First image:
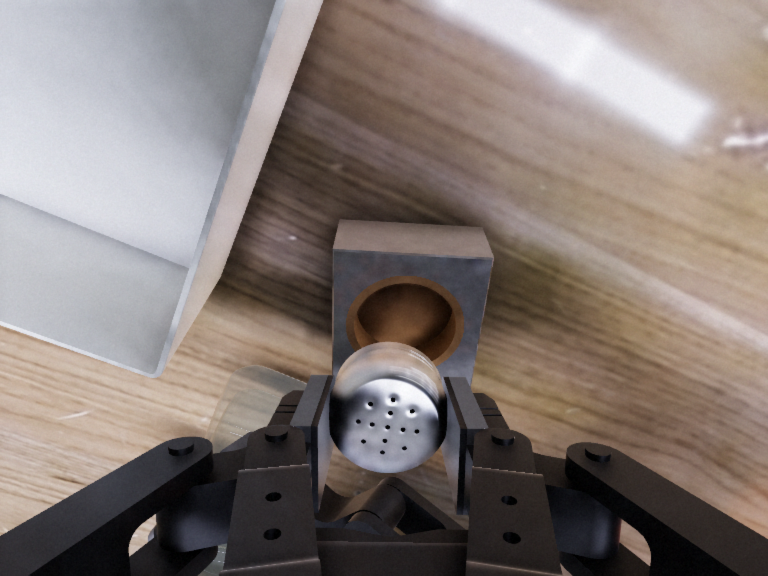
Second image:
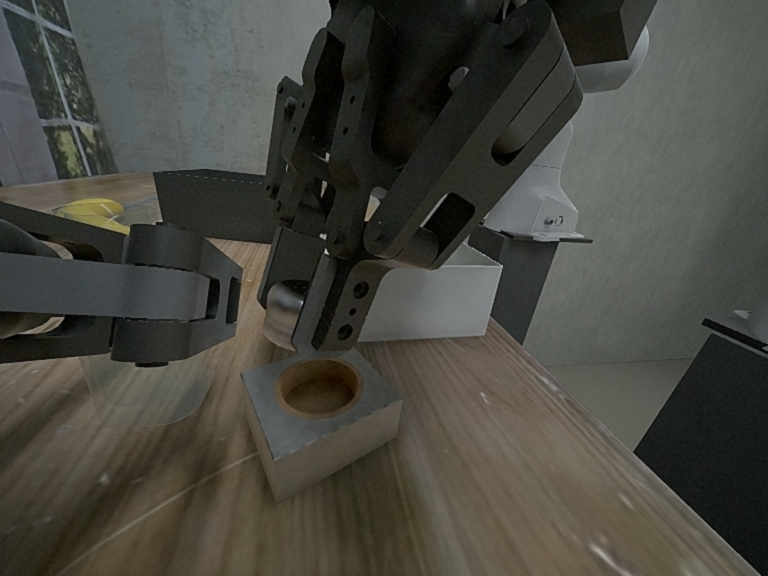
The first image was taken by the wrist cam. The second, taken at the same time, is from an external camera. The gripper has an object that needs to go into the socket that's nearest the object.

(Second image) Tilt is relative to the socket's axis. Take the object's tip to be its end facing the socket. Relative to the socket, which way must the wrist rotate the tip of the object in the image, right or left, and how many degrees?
Right, 13.2 degrees

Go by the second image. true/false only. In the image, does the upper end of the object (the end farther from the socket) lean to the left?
false

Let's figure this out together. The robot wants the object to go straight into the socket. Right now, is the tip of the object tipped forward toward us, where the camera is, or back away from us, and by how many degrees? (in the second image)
Forward toward us, 7.1 degrees.

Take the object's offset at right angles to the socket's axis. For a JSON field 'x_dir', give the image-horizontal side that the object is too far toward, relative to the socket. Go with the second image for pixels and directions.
left

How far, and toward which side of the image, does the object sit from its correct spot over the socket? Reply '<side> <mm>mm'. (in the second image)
left 7.7mm
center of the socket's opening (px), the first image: (404, 327)
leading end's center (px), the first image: (388, 392)
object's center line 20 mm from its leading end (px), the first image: (387, 426)
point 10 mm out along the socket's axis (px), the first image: (405, 344)
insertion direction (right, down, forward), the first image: [0.01, -0.50, 0.87]
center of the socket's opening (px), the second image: (320, 383)
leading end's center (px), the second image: (303, 333)
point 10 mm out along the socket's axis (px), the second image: (320, 366)
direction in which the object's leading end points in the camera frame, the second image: [-0.29, 0.93, 0.23]
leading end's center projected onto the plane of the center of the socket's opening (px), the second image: (303, 381)
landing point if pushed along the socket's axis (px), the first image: (389, 341)

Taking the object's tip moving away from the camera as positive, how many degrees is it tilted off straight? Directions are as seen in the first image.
14.9°
